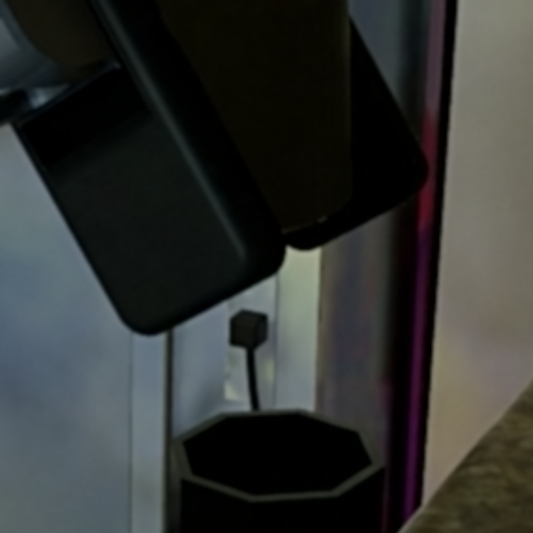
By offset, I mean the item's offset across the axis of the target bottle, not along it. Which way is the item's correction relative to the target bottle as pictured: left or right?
Right

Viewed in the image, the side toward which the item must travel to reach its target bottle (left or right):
Right

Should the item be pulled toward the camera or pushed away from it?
pulled

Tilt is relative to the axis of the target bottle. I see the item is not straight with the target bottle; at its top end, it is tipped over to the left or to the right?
It is tipped to the left.

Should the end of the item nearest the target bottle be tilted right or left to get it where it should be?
left

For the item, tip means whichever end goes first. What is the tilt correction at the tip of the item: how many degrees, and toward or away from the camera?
2° away from the camera

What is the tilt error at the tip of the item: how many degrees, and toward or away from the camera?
2° toward the camera

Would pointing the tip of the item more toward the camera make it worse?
Yes
